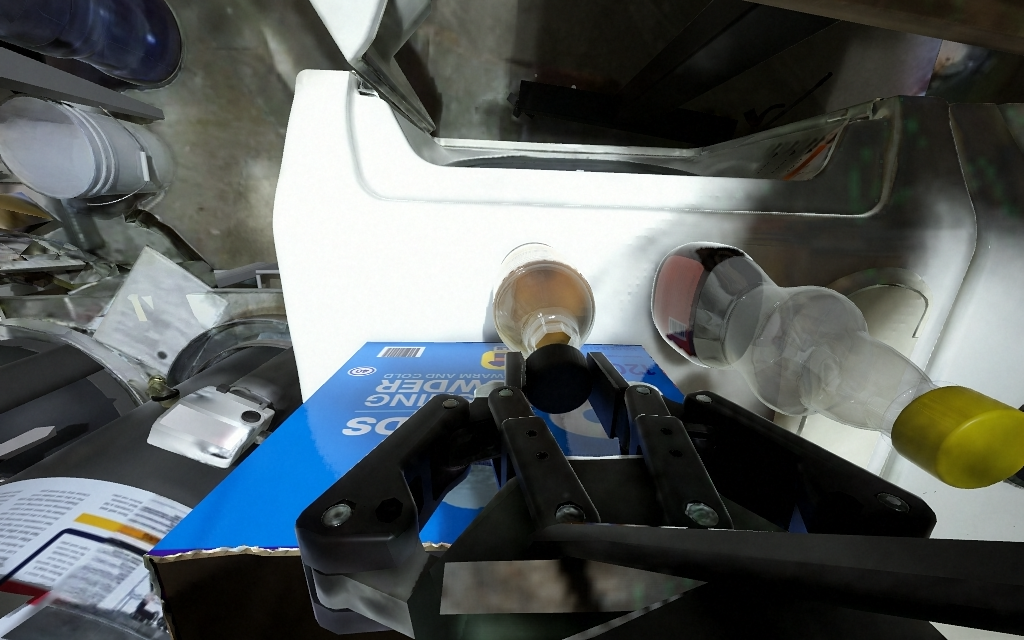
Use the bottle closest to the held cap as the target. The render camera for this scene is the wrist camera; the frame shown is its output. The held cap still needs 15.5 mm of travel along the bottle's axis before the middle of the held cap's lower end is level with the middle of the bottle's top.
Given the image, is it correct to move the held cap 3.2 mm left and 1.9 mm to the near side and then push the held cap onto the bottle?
Not yet. That move goes the wrong way. Tilt the held cap's tail end 11° to the near side, pivoting on its leading end. Shift the held cap 3.2 mm right and 1.9 mm to the near side. Then push it straight on.
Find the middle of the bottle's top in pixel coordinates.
[556, 351]
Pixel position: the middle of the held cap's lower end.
[554, 370]
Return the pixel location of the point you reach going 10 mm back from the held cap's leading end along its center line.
[558, 385]
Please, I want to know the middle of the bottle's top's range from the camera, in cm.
18.1 cm
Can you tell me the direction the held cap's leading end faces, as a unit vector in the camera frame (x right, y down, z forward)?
[-0.06, -0.48, 0.87]
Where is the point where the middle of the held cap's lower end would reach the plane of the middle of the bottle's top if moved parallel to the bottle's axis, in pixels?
[551, 356]
